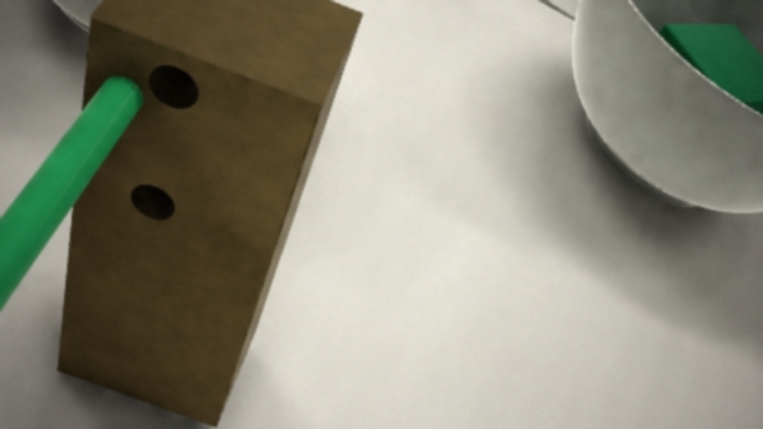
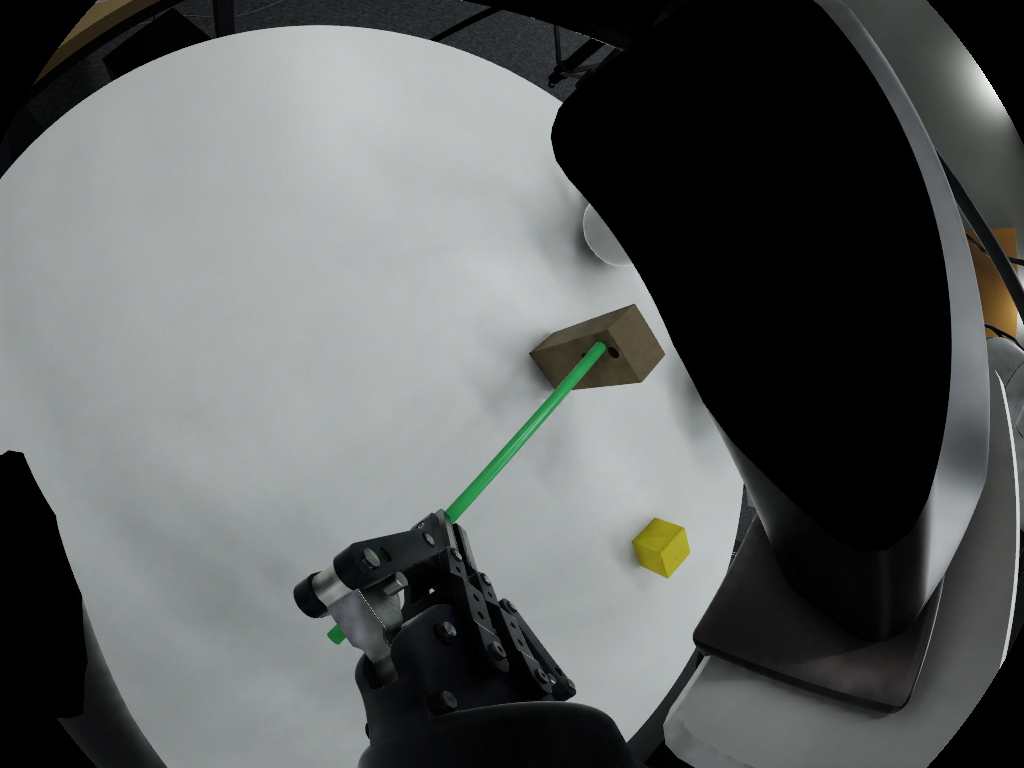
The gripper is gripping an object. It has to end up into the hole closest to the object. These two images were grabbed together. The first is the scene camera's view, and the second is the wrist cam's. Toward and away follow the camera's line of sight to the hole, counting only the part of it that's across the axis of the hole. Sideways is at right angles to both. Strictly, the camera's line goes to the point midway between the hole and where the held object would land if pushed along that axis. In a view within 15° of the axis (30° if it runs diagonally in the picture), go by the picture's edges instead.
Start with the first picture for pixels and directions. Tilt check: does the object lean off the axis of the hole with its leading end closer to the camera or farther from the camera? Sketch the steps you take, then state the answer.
If it were straight, the object would be seen about 44° from end-on
It's seen about 38° from end-on
Its back end leans 44 - 38 = 6° closer to the camera, so its leading end points farther from the camera
So: farther

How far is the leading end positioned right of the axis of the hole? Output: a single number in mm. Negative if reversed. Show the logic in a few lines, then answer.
Leading end at [122, 94], hole at [173, 87]
Gap along the axis ≈ 3.4 mm
Pushed straight in, it lands at [129, 85]
Its miss has a component of 37.3 px left
Scale that way ≈ 5.41 px/mm
Offset = 37.3 / 5.41 = 6.9 mm
So: -6.9

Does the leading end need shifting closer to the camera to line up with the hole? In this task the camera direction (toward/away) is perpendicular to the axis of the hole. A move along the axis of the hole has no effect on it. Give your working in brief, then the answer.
The first picture: leading end at [122, 94], hole at [173, 87]
The second picture: leading end at [601, 346], hole at [613, 352]
Let g be the gap along the axis, d the offset away from the first picture's camera, and s the offset to the right in the first picture
s ≈ -6.9 mm
In the first picture it looks 6.5 mm out along the axis: 0.66 g + 0.75 d + 0.02 s = 6.5
In the second picture it looks -9.1 mm across the axis (down is positive): -0.64 d + 0.77 s = -9.1
Solving: g = 3.3 mm, d = 5.9 mm
So: yes

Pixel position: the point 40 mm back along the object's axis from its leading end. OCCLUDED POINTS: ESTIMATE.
[32, 222]

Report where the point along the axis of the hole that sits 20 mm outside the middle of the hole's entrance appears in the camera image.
[131, 150]

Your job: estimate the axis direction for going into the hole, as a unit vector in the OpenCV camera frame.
[0.20, -0.65, 0.73]

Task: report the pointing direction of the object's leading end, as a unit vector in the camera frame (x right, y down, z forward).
[0.13, -0.60, 0.79]

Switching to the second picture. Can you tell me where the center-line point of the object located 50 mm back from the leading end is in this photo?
[560, 393]

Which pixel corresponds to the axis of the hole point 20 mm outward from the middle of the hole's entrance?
[596, 369]

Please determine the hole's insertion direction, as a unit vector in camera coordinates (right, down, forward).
[0.70, -0.62, 0.37]

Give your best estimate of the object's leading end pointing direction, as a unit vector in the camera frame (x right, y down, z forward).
[0.63, -0.64, 0.44]

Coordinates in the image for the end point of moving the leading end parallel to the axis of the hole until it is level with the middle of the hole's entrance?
[603, 343]
